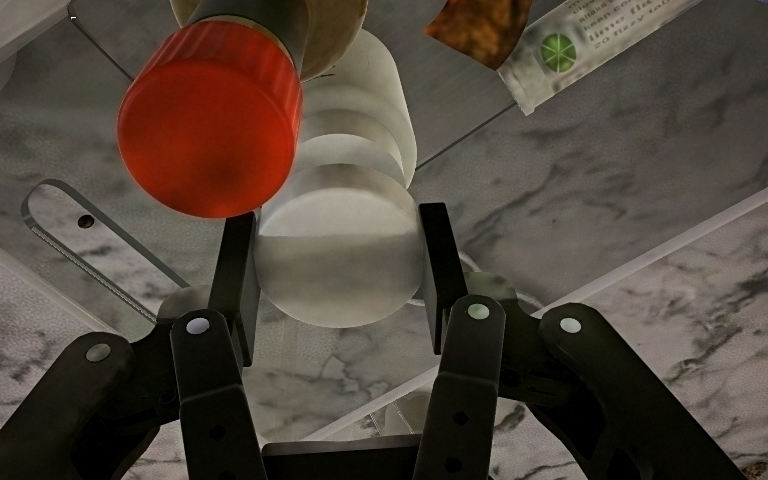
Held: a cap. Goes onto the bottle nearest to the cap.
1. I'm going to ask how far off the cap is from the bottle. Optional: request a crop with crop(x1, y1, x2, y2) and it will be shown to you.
crop(140, 50, 420, 330)
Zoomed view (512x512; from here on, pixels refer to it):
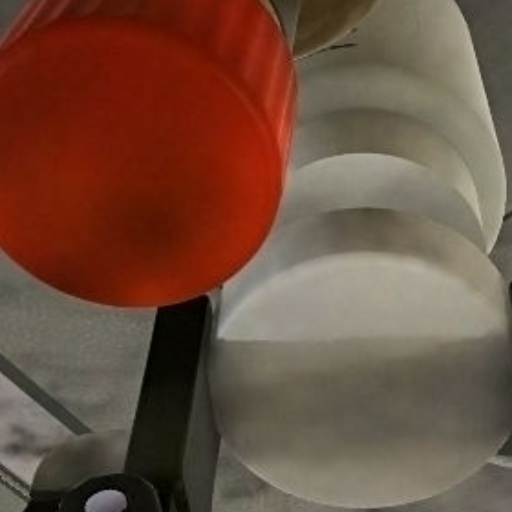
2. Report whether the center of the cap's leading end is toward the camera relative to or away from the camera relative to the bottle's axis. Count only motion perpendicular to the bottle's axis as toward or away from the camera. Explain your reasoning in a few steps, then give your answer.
Leading end at (366, 339), bottle at (365, 265)
Gap along the axis ≈ 17.0 mm
Pushed straight on, it lands at (365, 282)
Its miss has a component of 16.8 px away from the camera
Scale that way ≈ 5.16 px/mm
Offset = 16.8 / 5.16 = 3.3 mm
So: Away
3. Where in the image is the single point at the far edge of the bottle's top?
(366, 366)
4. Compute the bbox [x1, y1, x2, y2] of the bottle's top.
[240, 153, 487, 365]
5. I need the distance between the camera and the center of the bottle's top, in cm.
18.7 cm
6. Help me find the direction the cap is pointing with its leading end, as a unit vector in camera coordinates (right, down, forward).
[-0.07, -0.57, 0.82]
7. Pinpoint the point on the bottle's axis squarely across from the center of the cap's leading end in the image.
(365, 322)
